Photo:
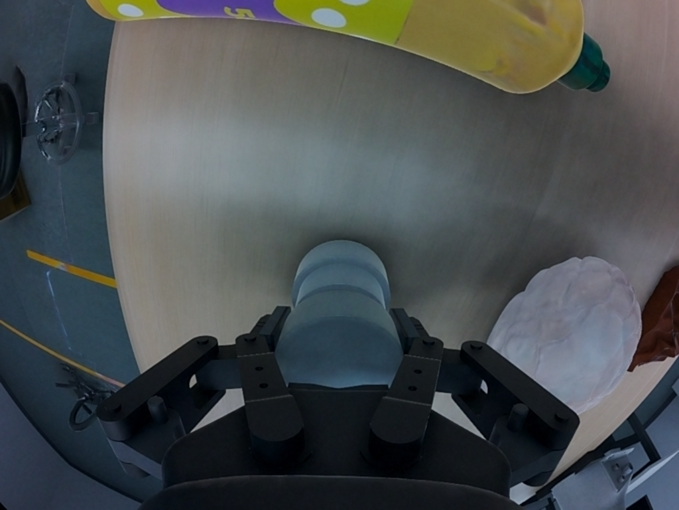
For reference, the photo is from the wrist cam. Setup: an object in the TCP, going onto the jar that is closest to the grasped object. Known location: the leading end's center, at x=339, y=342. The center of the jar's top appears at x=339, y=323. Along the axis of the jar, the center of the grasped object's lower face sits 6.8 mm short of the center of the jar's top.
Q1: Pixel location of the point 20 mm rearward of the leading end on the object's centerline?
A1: x=338, y=369
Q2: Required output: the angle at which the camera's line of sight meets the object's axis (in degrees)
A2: 33.2 degrees
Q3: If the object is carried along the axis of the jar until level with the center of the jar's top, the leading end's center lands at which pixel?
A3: x=339, y=333
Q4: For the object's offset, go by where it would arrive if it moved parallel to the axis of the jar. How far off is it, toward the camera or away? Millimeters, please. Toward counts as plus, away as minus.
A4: -6 mm
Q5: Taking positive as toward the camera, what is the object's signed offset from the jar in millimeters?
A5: -6 mm
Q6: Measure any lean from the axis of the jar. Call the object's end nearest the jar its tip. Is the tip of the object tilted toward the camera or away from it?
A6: away
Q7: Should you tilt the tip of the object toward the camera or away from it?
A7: toward
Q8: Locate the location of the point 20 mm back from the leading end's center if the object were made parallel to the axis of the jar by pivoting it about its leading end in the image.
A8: x=338, y=375
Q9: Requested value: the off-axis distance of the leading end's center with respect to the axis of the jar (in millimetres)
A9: 6 mm
